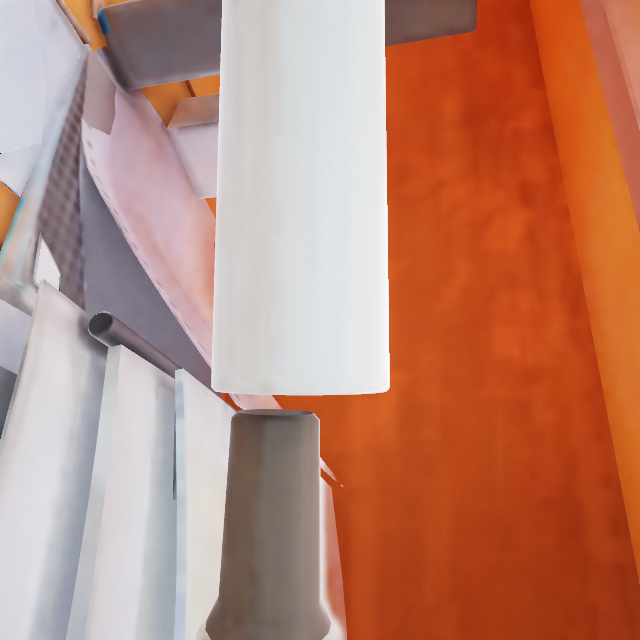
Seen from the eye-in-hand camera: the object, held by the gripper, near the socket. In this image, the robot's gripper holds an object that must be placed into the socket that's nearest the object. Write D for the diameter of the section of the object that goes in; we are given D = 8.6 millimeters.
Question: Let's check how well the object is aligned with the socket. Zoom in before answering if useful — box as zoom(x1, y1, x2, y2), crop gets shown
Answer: zoom(130, 300, 470, 640)
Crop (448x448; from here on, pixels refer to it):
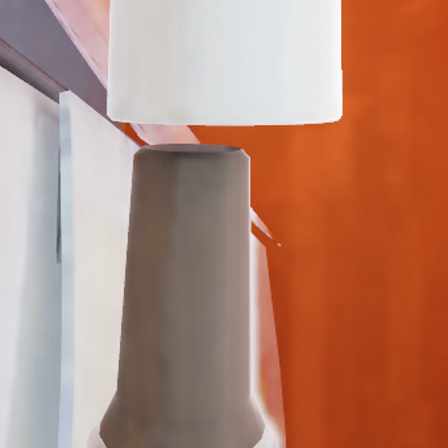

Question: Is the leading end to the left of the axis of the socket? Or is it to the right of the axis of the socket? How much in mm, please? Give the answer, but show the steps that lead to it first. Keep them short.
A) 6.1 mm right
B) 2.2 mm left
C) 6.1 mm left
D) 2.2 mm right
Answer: Leading end at (192, 147), socket at (225, 117)
Gap along the axis ≈ 2.3 mm
Pushed straight in, it lands at (192, 115)
Its miss has a component of 33.1 px left
Scale that way ≈ 14.72 px/mm
Offset = 33.1 / 14.72 = 2.2 mm
=> B

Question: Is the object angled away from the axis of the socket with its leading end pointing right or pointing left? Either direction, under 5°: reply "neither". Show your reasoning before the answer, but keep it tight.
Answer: Leading end at (192, 147)
10 mm back along its center line: (187, 293)
If it were straight, that would be at (191, 292)
The difference has a component of 4.5 px left
At about 14.42 px/mm, that's 4.5 / 14.42 = 0.3 mm
Its tail end leans asin(0.3 / 10) = 2° that way, so its leading end points right
=> neither
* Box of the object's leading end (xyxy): [133, 142, 250, 153]
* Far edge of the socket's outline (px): (223, 113)
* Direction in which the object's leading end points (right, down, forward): [0.03, -1.00, 0.09]
